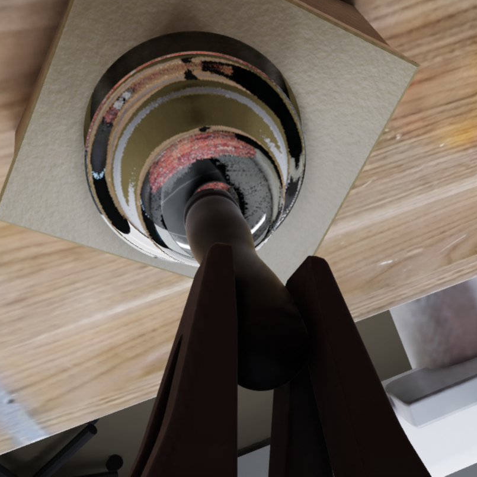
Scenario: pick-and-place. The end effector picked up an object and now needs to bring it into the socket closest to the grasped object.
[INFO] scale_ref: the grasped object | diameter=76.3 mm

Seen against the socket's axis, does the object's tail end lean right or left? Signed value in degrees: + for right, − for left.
3
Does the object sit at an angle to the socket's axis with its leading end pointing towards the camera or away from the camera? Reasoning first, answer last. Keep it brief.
If it were straight, the object would be seen about 22° from end-on
It's seen about 14° from end-on
Its tail end leans 22 - 14 = 8° towards the camera, so its leading end points away from the camera
Final answer: Away
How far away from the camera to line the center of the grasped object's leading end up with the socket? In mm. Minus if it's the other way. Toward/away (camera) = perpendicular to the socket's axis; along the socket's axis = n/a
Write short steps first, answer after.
Leading end at (199, 161), socket at (196, 139)
Gap along the axis ≈ 10.8 mm
Pushed straight in, it lands at (198, 150)
Its miss has a component of 10.6 px away from the camera
Scale that way ≈ 2.56 px/mm
Offset = 10.6 / 2.56 = 4.1 mm
Final answer: -4.1
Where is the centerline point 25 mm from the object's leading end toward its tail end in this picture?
(206, 180)
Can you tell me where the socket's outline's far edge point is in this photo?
(209, 232)
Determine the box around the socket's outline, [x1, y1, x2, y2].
[84, 31, 301, 233]
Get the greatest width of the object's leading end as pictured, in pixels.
220
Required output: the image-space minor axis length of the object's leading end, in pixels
211
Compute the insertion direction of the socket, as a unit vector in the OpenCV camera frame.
[-0.20, -0.40, 0.90]
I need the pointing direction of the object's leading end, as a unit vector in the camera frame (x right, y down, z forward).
[-0.23, -0.26, 0.94]
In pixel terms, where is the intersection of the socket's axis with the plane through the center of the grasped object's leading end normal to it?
(198, 150)
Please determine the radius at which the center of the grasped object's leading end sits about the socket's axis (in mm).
4.1
